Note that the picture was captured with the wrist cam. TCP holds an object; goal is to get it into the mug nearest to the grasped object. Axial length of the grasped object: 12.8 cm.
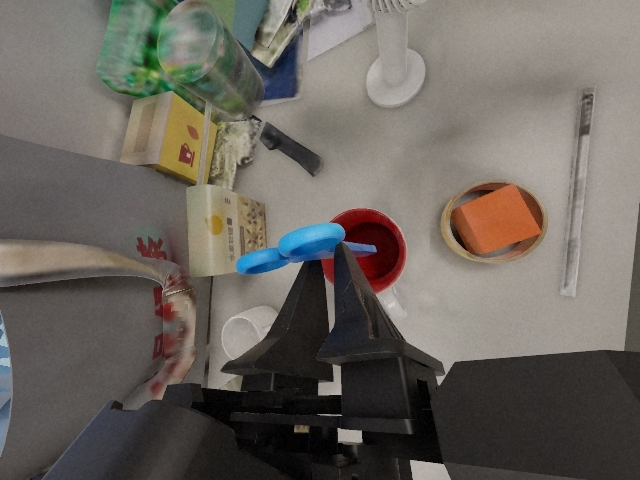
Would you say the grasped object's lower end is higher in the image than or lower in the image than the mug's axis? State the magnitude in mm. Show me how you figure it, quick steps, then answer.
Leading end at [371, 251], mug at [359, 252]
Gap along the axis ≈ 0.7 mm
Pushed straight in, it lands at [371, 251]
Its miss has a component of 0.9 px toward the top of the picture
Scale that way ≈ 1.09 px/mm
Offset = 0.9 / 1.09 = 0.8 mm
So: 0.8 mm higher
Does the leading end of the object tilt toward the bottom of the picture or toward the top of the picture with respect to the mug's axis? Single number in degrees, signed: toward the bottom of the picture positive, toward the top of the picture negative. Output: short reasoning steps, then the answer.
Leading end at [371, 251]
50 mm back along its center line: [344, 250]
If it were straight, that would be at [365, 252]
The difference has a component of 1.5 px toward the top of the picture
At about 1.41 px/mm, that's 1.5 / 1.41 = 1.1 mm
Its rear end leans asin(1.1 / 50) = 1° that way, so its leading end points toward the bottom of the picture
So: +1
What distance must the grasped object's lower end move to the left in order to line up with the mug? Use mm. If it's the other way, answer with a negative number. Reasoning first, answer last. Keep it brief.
Leading end at [371, 251], mug at [359, 252]
Gap along the axis ≈ 0.7 mm
Pushed straight in, it lands at [371, 251]
Its miss has a component of 12.0 px to the right
Scale that way ≈ 1.11 px/mm
Offset = 12.0 / 1.11 = 10.8 mm
So: +10.8
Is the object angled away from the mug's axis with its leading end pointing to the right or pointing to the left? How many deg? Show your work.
Leading end at [371, 251]
50 mm back along its center line: [344, 250]
If it were straight, that would be at [365, 252]
The difference has a component of 21.0 px to the left
At about 1.4 px/mm, that's 21.0 / 1.4 = 15.0 mm
Its rear end leans asin(15.0 / 50) = 17° that way, so its leading end points to the right
So: 17° right
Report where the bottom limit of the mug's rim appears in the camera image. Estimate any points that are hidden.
[359, 294]
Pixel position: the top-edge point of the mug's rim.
[359, 210]
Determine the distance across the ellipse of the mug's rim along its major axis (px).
85
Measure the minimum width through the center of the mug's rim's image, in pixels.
83
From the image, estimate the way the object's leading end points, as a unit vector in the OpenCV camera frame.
[0.57, 0.05, 0.82]
